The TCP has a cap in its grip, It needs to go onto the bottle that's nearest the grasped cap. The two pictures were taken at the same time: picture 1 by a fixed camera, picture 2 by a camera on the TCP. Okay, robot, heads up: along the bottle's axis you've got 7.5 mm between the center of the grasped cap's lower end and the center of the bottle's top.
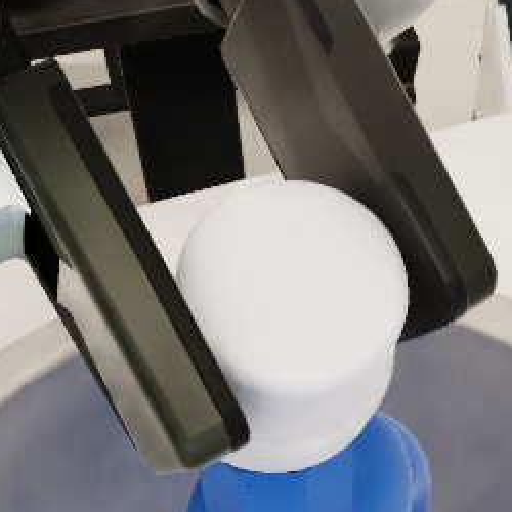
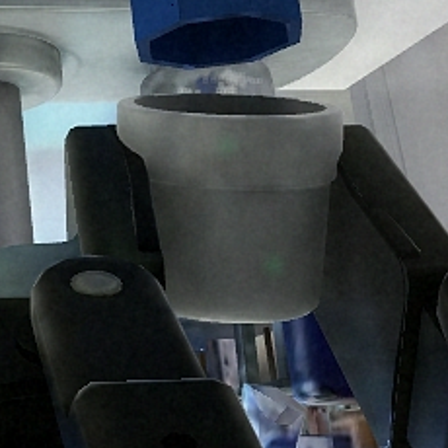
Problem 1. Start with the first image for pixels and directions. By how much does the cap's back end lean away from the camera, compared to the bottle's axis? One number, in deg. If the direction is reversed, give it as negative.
-23
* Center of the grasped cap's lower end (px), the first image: [270, 363]
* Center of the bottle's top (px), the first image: [273, 406]
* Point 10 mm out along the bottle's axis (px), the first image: [269, 349]
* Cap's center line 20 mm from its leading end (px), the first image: [290, 292]
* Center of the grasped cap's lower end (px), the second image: [228, 104]
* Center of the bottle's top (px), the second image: [219, 42]
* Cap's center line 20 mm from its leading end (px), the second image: [224, 276]
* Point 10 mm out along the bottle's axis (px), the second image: [231, 125]
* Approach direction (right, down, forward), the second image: [-0.06, -0.94, 0.34]
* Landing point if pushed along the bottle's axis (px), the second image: [219, 42]
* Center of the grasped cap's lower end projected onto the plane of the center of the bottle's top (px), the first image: [273, 406]
